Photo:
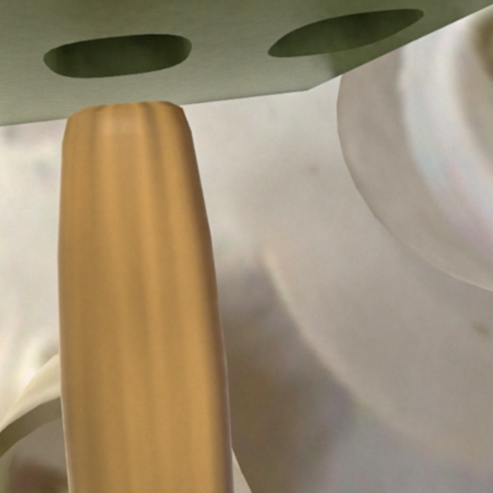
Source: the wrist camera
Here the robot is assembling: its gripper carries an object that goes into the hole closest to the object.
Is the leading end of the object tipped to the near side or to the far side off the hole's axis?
Near side

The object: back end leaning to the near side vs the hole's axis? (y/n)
No

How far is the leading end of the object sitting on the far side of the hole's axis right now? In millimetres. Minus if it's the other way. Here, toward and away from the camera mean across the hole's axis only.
-3

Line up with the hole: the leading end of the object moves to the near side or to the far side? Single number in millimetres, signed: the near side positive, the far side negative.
-3
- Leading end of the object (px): (126, 107)
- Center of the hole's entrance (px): (120, 59)
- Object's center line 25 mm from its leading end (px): (135, 238)
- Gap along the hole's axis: 11 mm
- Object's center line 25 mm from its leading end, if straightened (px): (139, 240)
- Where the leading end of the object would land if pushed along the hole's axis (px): (120, 54)
